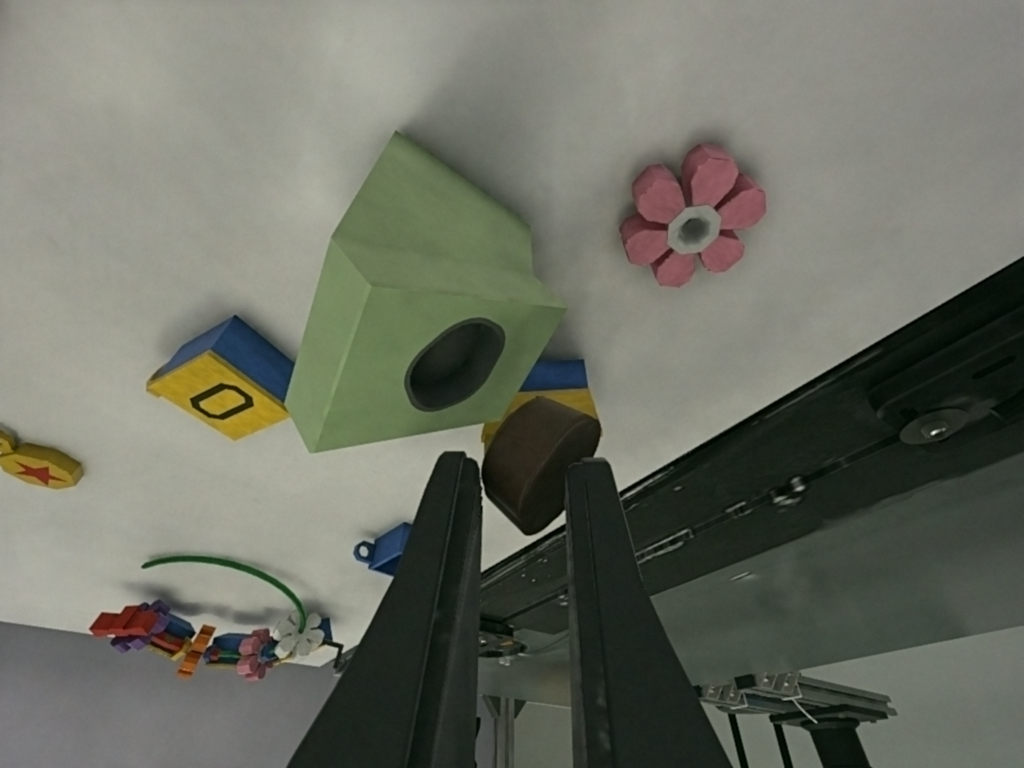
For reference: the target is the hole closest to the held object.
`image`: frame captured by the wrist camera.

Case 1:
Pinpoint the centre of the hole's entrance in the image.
(457, 367)

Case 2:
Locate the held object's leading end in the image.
(506, 439)

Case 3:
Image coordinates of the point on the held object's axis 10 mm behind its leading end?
(540, 462)

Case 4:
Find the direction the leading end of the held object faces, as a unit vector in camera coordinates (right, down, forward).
[-0.74, -0.42, 0.52]

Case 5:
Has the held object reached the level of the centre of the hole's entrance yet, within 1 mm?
no

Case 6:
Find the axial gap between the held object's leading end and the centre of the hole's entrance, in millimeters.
26.7

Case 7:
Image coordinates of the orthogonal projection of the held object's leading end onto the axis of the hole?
(517, 439)

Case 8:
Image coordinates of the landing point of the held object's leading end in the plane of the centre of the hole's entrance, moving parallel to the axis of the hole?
(445, 365)

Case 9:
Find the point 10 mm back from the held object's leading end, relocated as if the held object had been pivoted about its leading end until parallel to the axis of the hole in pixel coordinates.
(533, 472)

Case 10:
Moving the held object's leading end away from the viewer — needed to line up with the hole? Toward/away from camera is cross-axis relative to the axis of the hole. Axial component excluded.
yes

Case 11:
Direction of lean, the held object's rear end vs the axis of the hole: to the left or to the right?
right

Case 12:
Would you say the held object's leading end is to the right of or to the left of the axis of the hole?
left

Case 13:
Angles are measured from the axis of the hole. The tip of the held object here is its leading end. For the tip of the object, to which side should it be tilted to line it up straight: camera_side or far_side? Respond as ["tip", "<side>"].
["tip", "camera_side"]
